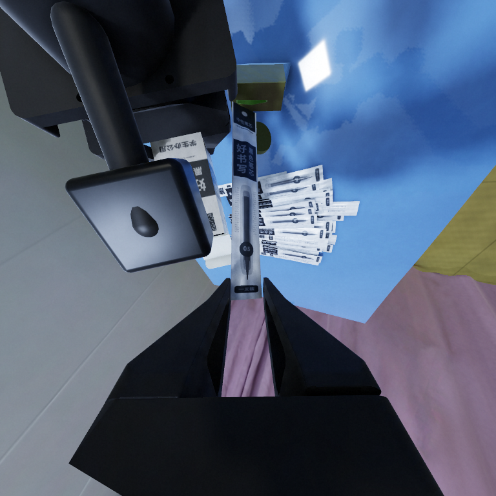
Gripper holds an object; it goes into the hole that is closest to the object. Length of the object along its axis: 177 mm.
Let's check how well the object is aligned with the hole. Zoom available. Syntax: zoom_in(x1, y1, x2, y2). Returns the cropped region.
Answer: zoom_in(190, 60, 310, 180)
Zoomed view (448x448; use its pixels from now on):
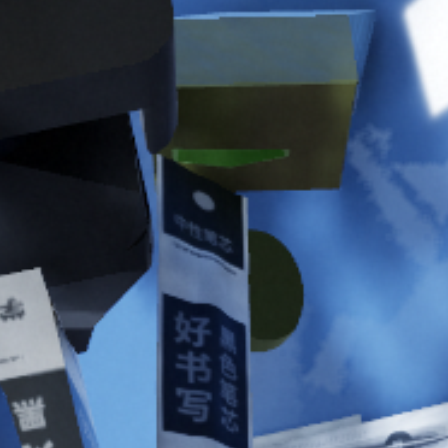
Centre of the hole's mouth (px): (230, 158)
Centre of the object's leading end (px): (203, 177)
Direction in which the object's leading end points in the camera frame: [-0.01, -0.98, 0.21]
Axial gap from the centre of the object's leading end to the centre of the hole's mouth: 6.9 mm
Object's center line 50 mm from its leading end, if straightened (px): (206, 323)
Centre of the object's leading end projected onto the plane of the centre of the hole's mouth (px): (203, 159)
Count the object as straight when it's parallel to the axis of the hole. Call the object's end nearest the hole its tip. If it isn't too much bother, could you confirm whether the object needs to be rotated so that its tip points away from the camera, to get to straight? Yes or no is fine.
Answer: Yes
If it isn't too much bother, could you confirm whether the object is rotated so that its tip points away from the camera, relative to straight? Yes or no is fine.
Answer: No
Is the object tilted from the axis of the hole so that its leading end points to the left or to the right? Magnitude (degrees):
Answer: Right, 1°
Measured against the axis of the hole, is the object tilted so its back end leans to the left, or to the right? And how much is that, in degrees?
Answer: Left, 1°
